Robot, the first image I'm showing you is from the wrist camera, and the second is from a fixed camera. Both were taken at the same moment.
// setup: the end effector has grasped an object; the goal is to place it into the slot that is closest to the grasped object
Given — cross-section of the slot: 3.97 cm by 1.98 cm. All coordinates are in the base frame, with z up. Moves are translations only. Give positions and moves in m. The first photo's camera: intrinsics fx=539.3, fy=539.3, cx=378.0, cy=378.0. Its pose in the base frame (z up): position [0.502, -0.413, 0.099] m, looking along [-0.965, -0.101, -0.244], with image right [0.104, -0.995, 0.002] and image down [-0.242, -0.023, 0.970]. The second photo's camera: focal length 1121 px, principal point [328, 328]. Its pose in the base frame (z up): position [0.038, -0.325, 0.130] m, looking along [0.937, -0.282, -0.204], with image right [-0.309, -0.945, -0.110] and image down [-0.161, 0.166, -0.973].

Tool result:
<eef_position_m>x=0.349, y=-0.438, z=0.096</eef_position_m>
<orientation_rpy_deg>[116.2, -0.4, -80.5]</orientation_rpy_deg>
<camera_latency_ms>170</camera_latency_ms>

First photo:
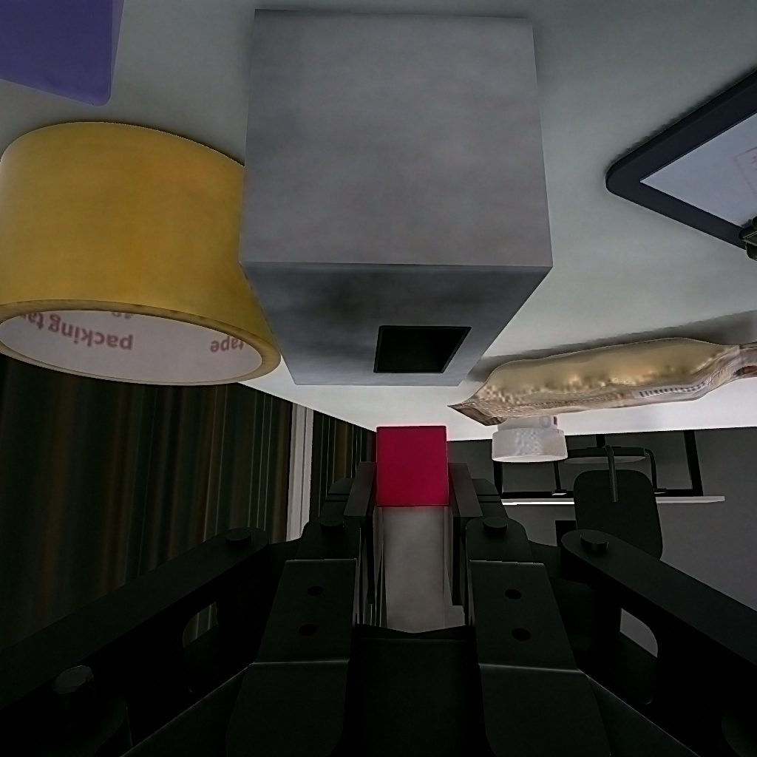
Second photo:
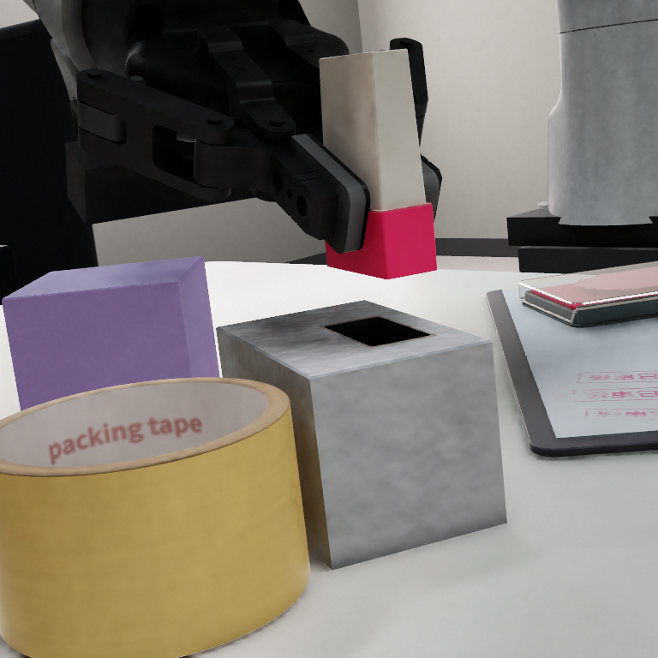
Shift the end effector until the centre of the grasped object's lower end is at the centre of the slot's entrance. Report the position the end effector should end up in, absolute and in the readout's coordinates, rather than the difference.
x=0.359, y=-0.438, z=0.075
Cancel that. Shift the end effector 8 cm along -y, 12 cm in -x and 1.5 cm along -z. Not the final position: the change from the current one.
x=-0.120, y=-0.080, z=-0.015
